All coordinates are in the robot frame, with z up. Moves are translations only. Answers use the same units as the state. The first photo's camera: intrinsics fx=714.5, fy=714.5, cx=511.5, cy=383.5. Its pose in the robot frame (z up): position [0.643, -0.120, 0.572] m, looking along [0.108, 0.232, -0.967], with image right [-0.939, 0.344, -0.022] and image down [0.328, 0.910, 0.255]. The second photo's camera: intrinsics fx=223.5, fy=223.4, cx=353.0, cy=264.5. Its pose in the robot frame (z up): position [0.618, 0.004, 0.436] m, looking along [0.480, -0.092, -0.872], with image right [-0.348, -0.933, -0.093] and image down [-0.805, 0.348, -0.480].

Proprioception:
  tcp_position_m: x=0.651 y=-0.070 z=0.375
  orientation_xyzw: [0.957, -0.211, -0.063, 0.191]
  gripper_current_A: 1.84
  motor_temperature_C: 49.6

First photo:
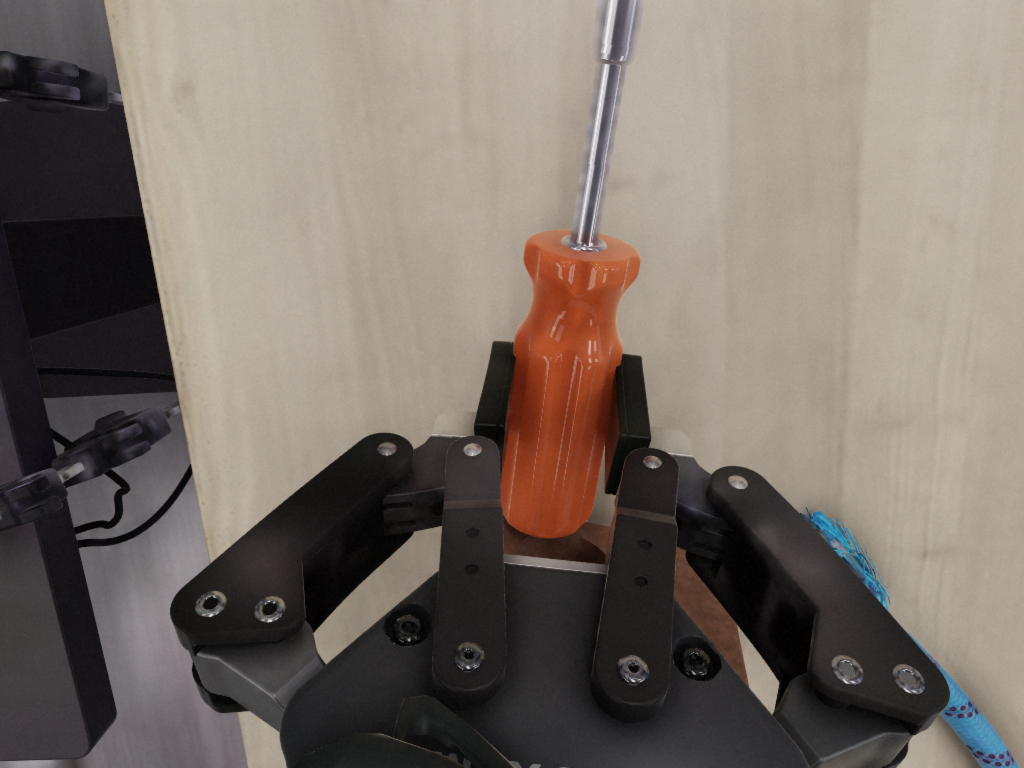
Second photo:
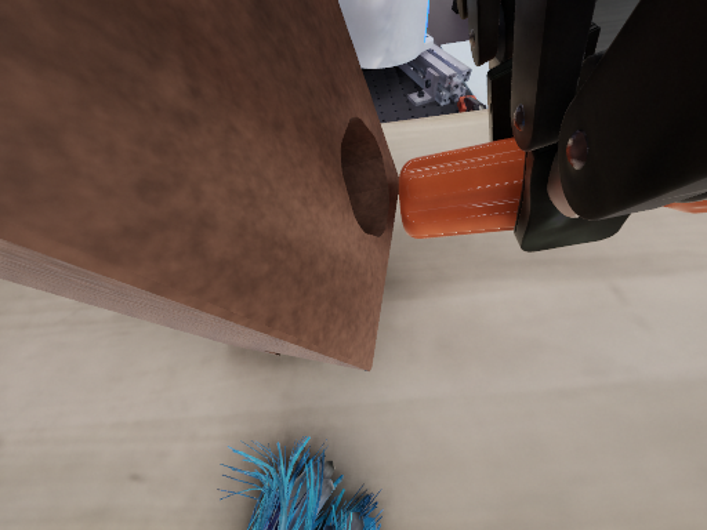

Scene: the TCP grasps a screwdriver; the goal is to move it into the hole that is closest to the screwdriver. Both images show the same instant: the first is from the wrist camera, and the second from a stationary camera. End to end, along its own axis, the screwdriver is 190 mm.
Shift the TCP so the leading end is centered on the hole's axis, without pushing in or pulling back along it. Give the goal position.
x=0.647 y=-0.060 z=0.393
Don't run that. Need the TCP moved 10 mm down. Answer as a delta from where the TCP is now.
x=0.000 y=0.000 z=-0.010
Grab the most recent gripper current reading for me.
1.84 A
